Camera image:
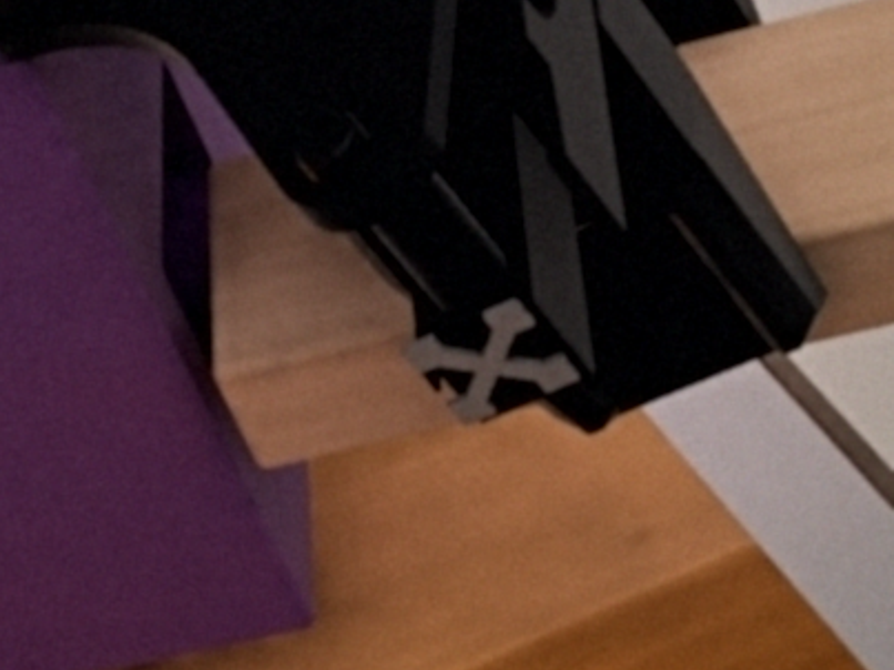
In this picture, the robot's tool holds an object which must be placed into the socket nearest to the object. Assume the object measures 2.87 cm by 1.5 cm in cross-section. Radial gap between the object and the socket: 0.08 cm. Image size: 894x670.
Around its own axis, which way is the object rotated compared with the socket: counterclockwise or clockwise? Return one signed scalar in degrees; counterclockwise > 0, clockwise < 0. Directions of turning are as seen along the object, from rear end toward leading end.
0.1

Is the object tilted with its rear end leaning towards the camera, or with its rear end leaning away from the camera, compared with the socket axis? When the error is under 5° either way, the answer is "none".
none

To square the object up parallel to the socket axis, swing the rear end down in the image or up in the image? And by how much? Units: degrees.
down, 0.2°

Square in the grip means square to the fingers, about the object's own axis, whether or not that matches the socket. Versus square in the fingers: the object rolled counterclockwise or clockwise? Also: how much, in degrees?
counterclockwise, 0.6°

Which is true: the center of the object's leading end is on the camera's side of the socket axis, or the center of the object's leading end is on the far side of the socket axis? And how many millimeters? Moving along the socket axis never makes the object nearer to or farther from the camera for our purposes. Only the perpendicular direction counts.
camera's side, 6.9 mm
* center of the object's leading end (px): (232, 314)
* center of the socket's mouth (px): (189, 214)
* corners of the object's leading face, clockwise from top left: (205, 159), (251, 259), (260, 475), (210, 375)
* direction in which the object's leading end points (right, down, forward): [-0.95, 0.24, 0.22]
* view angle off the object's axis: 77.7°
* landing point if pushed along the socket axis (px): (198, 322)
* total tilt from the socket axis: 0.6°
